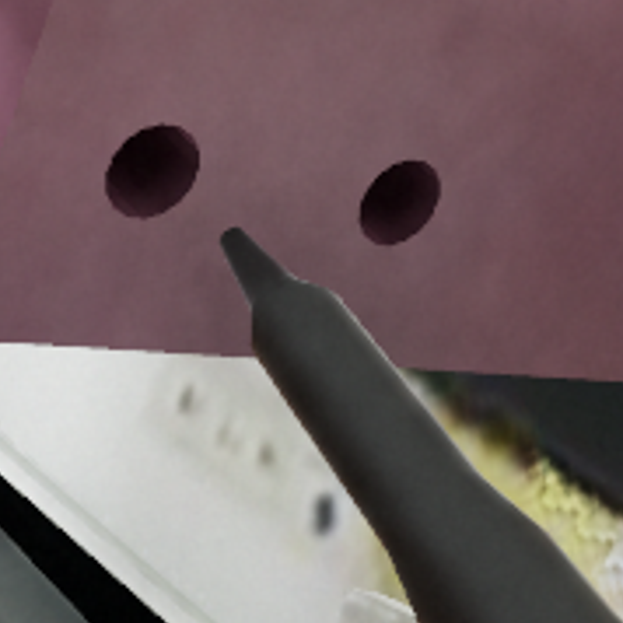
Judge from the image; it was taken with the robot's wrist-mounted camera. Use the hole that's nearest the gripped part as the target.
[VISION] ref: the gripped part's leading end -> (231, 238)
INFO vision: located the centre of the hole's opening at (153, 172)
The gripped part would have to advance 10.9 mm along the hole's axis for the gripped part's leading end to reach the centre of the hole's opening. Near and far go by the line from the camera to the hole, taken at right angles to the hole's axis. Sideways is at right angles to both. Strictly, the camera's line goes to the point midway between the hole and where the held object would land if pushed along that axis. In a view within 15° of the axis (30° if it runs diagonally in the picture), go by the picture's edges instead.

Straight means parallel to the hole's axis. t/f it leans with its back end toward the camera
false
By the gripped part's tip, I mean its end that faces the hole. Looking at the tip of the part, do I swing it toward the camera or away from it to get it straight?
Away
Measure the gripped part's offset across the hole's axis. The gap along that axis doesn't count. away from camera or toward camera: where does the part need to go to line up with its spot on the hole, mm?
away from camera, 2.6 mm
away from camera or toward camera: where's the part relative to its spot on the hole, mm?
toward camera, 2.6 mm
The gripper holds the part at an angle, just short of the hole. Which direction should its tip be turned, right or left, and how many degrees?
Left, 6 degrees
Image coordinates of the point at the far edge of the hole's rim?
(181, 200)
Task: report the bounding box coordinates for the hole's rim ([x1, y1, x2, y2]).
[105, 124, 199, 218]
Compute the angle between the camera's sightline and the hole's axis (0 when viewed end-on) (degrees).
40°
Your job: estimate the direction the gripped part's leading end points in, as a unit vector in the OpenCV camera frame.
[-0.45, -0.56, 0.70]
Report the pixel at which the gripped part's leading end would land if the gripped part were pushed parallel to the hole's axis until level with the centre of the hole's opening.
(132, 139)
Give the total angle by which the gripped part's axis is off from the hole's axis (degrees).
7°
